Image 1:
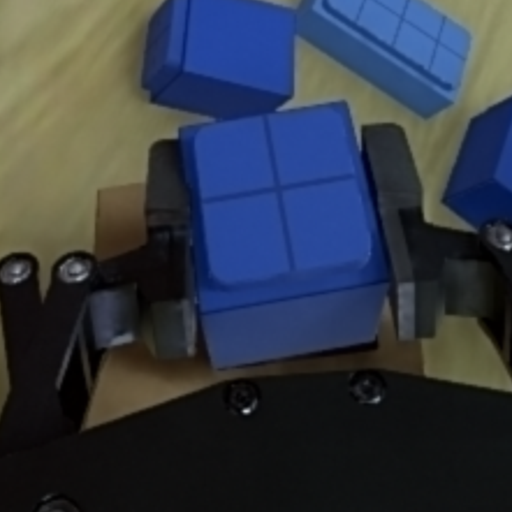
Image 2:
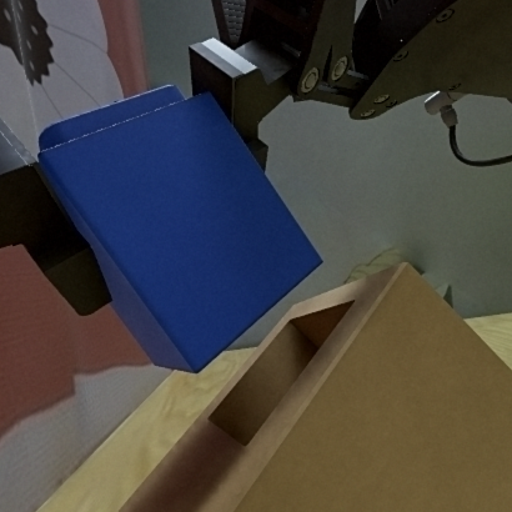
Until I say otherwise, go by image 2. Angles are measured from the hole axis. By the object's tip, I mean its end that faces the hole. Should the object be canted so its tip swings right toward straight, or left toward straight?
Right
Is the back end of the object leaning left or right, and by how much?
Right, 9°
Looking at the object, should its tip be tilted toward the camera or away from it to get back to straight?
toward
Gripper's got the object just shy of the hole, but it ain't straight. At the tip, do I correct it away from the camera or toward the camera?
Toward
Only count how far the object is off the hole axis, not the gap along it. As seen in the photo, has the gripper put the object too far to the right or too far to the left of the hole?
It has put it too far to the right.
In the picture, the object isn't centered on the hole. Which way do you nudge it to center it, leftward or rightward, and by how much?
Leftward, 1 mm
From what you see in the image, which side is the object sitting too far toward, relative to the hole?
The right
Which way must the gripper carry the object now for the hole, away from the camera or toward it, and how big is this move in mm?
Away from the camera, 4 mm.
